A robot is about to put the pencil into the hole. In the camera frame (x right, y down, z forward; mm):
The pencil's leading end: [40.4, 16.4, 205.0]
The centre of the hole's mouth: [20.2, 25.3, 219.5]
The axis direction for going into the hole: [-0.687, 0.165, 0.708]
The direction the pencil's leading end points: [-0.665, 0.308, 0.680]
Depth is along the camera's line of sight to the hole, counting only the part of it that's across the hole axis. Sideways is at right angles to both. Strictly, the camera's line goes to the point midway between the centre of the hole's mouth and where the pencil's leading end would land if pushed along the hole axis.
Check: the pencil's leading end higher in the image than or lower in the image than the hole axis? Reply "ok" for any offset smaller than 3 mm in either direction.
Higher
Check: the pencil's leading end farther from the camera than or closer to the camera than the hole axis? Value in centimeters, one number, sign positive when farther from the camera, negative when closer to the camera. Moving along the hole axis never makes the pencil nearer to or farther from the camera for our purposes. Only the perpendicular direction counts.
0.44
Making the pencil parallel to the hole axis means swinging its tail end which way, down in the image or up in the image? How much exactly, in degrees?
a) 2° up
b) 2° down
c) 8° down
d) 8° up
c
